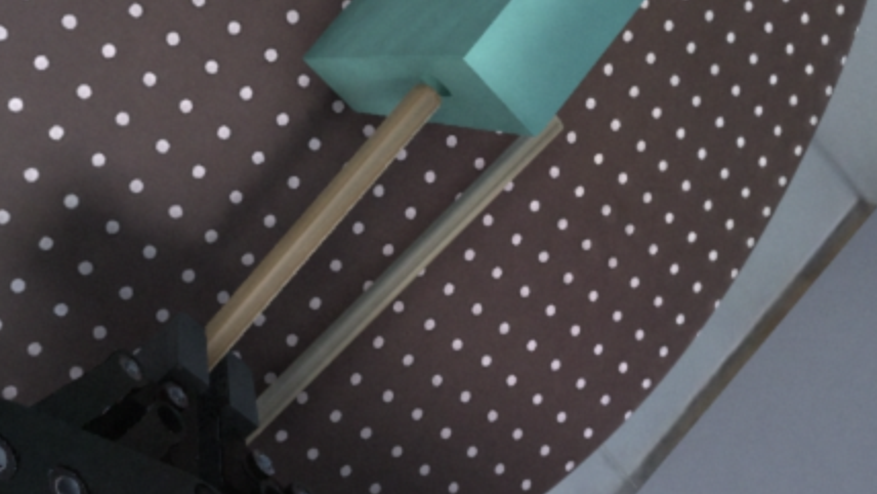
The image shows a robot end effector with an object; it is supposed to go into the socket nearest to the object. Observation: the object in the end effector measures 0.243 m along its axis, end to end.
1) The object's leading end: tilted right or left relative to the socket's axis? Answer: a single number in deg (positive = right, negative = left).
2
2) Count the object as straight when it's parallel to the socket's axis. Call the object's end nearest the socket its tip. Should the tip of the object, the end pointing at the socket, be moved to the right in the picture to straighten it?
No
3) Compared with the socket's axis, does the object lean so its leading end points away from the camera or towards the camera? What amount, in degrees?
Towards, 4 degrees
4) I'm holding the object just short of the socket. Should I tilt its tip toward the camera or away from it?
Away from the camera.
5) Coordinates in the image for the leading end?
[432, 89]
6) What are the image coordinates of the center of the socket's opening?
[435, 85]
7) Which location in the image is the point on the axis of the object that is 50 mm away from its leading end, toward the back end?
[271, 275]
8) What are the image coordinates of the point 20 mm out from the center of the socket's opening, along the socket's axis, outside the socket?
[375, 158]
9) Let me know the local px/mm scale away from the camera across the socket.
1.6
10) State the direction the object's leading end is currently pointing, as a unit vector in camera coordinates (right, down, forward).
[0.66, -0.75, 0.07]
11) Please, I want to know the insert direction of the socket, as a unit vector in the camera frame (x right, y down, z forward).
[0.64, -0.76, 0.14]
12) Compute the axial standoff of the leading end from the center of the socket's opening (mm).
1.9 mm
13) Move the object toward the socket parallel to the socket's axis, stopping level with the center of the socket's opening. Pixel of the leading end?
[437, 83]
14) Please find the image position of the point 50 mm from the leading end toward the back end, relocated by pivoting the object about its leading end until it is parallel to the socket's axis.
[276, 280]
